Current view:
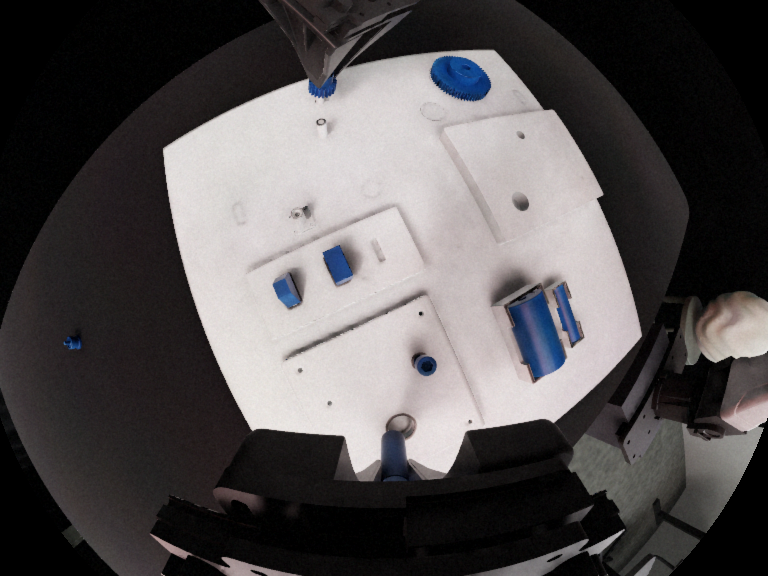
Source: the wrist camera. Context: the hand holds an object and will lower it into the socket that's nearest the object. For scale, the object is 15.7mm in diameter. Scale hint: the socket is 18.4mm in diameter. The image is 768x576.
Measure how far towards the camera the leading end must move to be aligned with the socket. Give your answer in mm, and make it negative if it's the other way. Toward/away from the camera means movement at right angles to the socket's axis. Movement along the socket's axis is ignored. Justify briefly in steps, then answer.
Leading end at [392, 439], socket at [401, 427]
Gap along the axis ≈ 9.8 mm
Pushed straight in, it lands at [390, 433]
Its miss has a component of 2.0 px away from the camera
Scale that way ≈ 1.25 px/mm
Offset = 2.0 / 1.25 = 1.6 mm
Answer: 1.6

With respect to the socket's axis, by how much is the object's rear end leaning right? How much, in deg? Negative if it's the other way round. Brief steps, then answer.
Leading end at [392, 439]
30 mm back along its center line: [394, 465]
If it were straight, that would be at [400, 460]
The difference has a component of 7.8 px left
At about 1.76 px/mm, that's 7.8 / 1.76 = 4.4 mm
Its rear end leans asin(4.4 / 30) = 8° that way, so its leading end points right
Answer: -8

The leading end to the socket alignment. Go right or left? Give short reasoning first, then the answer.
Leading end at [392, 439], socket at [401, 427]
Gap along the axis ≈ 9.8 mm
Pushed straight in, it lands at [390, 433]
Its miss has a component of 12.1 px left
Scale that way ≈ 1.43 px/mm
Offset = 12.1 / 1.43 = 8.5 mm
Answer: right

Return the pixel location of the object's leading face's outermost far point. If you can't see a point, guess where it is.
[396, 448]

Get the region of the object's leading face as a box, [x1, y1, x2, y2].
[381, 429, 404, 448]

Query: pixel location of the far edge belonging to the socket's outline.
[405, 438]

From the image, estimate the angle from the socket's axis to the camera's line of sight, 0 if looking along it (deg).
25

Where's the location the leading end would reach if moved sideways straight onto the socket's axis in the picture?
[404, 433]
